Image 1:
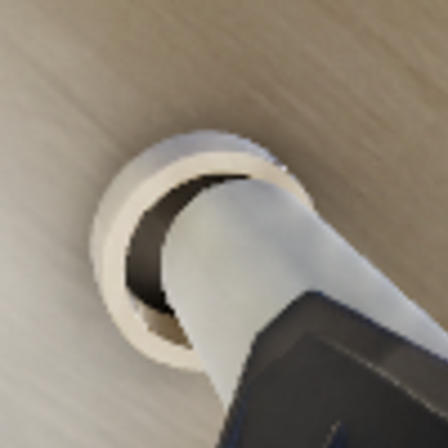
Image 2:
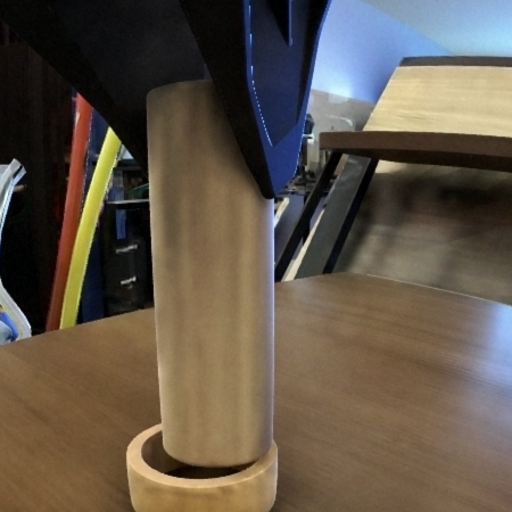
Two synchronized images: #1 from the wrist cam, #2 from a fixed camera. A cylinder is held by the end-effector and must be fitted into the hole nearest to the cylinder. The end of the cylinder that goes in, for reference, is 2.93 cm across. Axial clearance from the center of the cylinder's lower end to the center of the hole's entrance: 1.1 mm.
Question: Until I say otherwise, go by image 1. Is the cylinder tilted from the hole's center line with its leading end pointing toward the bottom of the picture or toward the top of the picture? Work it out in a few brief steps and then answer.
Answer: Leading end at (240, 258)
20 mm back along its center line: (269, 295)
If it were straight, that would be at (270, 300)
The difference has a component of 5.1 px toward the top of the picture
At about 5.87 px/mm, that's 5.1 / 5.87 = 0.9 mm
Its tail end leans asin(0.9 / 20) = 3° that way, so its leading end points toward the bottom of the picture
=> Down

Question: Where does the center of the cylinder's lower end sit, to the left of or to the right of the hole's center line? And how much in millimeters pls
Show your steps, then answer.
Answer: Leading end at (240, 258), hole at (215, 261)
Gap along the axis ≈ 1.1 mm
Pushed straight in, it lands at (239, 256)
Its miss has a component of 23.7 px right
Scale that way ≈ 5.44 px/mm
Offset = 23.7 / 5.44 = 4.4 mm
=> Right, 4.4 mm

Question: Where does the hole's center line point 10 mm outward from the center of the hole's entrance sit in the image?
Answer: (229, 281)

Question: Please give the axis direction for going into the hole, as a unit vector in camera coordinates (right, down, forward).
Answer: [-0.32, -0.09, 0.94]

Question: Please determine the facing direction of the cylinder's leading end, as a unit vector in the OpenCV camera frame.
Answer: [-0.31, -0.04, 0.95]

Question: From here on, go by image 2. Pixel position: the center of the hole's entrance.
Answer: (201, 447)

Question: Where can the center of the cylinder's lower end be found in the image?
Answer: (217, 443)

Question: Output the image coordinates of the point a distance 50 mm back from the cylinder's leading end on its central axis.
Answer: (212, 253)

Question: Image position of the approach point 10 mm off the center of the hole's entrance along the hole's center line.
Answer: (200, 413)

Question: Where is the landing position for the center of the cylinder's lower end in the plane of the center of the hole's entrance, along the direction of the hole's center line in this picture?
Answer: (218, 447)
